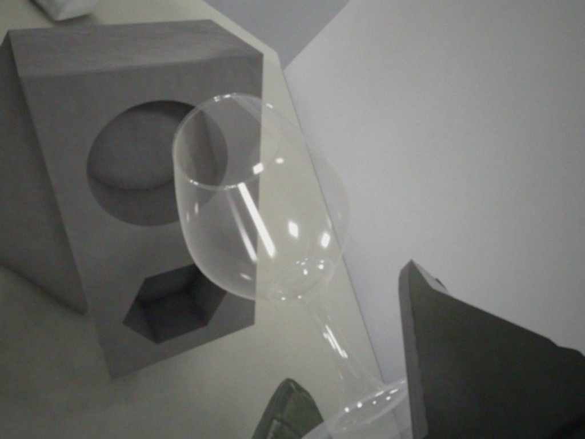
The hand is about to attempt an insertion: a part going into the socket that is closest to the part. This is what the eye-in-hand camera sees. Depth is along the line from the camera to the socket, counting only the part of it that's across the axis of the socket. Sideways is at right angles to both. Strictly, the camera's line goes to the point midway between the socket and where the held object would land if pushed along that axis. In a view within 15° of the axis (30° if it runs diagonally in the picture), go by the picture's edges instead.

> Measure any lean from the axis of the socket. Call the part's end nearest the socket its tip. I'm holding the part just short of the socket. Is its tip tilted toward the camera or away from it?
Toward the camera.
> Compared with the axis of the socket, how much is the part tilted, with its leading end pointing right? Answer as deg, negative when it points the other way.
9.1
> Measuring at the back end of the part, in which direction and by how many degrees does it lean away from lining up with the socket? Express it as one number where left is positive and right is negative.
+9.1°
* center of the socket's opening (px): [162, 168]
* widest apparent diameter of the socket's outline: 145 px
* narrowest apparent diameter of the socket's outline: 123 px
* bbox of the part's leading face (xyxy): [171, 92, 282, 188]
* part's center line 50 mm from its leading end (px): [276, 232]
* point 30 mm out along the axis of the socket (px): [188, 208]
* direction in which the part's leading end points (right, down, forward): [-0.40, -0.68, 0.61]
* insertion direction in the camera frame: [-0.50, -0.55, 0.67]
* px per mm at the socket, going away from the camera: 2.2
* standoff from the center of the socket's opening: 7.5 mm
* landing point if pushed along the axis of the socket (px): [222, 136]
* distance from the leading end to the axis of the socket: 27.0 mm
